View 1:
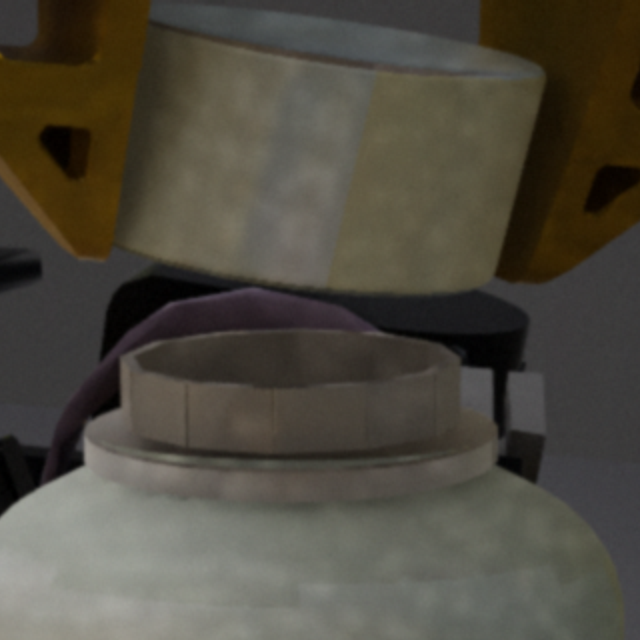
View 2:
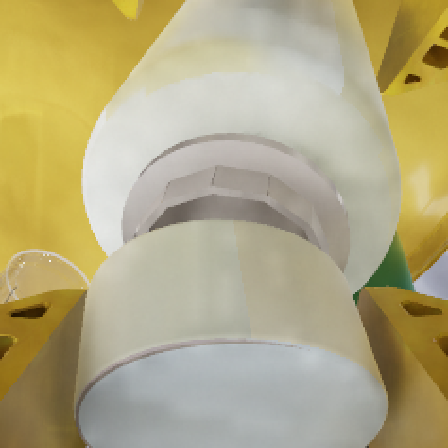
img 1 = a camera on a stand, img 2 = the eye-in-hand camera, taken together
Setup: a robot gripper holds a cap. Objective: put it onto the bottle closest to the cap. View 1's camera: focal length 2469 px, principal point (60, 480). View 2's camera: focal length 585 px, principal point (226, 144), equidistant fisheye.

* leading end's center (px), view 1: (285, 254)
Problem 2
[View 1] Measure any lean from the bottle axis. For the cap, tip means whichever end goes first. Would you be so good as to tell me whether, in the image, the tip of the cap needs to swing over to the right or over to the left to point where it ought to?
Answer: It needs to swing 10° over to the right.
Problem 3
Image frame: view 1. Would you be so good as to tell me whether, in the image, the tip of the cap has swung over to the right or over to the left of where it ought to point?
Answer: It has swung 10° over to the left.
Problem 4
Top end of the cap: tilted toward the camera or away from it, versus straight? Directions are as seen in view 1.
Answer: Toward
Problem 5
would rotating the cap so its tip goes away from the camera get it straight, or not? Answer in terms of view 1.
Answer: no
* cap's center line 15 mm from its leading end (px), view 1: (309, 114)
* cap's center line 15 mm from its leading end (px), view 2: (220, 387)
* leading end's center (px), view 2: (218, 312)
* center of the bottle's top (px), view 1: (286, 356)
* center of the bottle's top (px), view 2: (226, 272)
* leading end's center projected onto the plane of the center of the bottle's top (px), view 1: (286, 356)
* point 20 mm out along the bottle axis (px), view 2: (210, 353)
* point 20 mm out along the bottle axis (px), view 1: (285, 169)
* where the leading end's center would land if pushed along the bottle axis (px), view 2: (226, 271)
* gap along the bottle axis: 1.10 cm
